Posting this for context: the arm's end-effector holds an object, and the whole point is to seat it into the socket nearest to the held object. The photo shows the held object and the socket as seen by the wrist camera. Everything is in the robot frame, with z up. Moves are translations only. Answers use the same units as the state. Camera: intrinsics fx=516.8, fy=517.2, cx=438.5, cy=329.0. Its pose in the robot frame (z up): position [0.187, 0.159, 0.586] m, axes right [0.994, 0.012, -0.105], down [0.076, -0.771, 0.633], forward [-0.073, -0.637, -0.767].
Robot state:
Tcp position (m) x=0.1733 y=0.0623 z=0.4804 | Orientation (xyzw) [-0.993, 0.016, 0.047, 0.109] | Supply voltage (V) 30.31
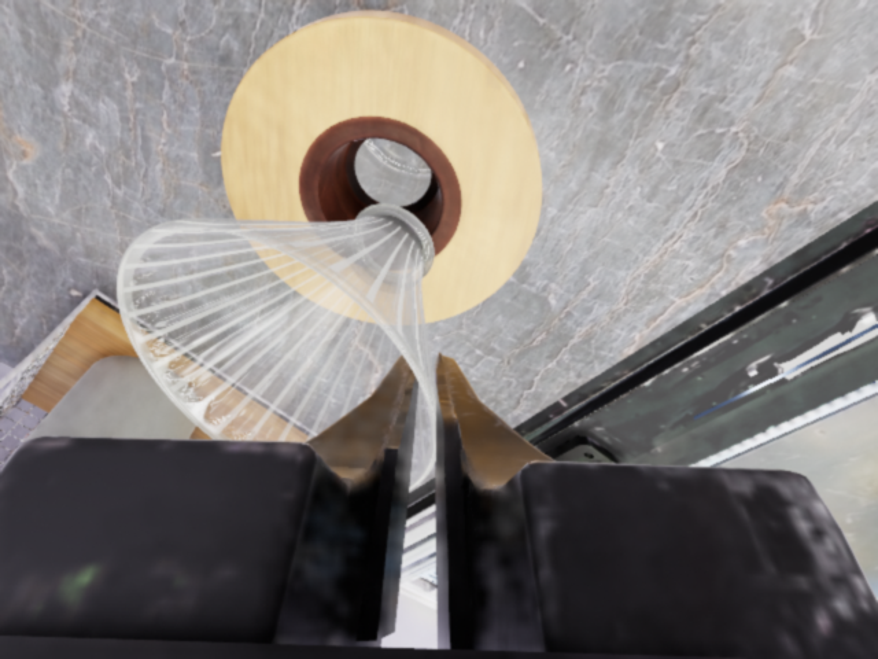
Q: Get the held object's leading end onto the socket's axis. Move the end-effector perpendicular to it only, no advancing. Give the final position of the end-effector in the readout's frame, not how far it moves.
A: x=0.1670 y=0.0752 z=0.4804
